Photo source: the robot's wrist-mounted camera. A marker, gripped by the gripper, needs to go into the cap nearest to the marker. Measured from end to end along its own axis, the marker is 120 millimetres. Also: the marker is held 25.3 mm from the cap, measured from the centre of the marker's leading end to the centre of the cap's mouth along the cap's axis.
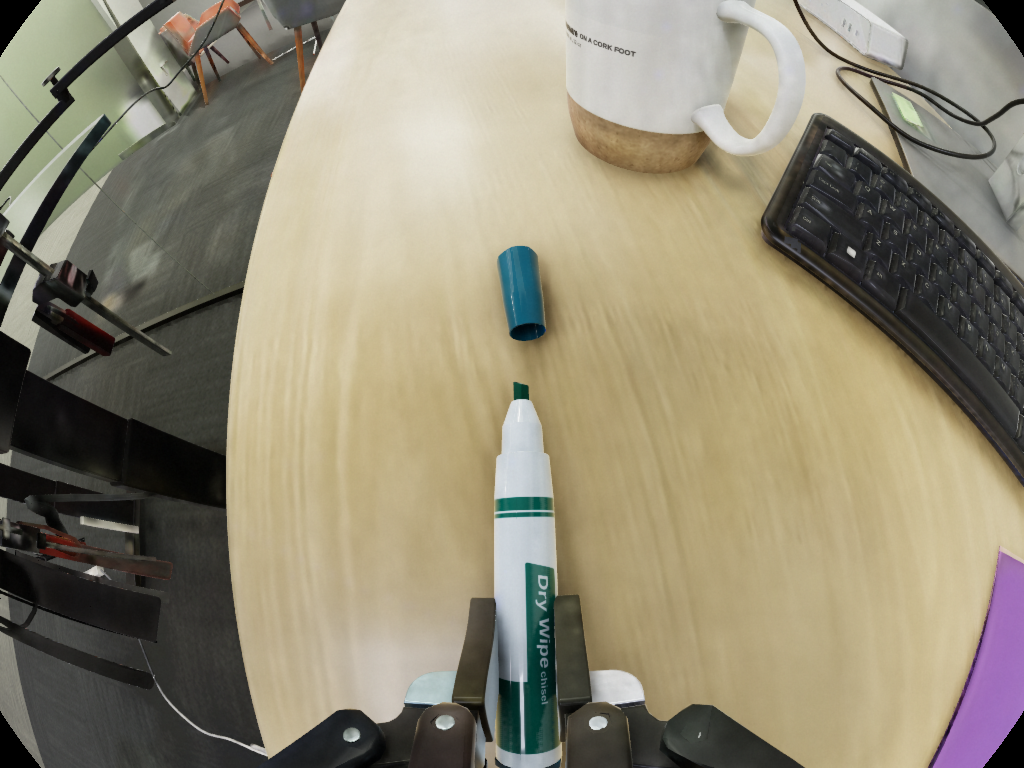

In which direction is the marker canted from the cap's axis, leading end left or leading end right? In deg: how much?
Right, 5°
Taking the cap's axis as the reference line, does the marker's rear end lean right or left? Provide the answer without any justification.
Left
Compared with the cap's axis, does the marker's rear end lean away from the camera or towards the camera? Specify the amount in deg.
0°
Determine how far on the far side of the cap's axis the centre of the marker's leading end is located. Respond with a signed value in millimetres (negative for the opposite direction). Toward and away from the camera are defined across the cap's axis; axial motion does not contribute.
-15.3
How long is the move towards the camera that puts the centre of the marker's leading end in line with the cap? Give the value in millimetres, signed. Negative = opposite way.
-15.3
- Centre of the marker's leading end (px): (519, 380)
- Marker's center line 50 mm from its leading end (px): (523, 543)
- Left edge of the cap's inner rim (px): (510, 334)
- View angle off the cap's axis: 61°
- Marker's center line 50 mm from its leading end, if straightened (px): (538, 542)
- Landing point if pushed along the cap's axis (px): (510, 312)
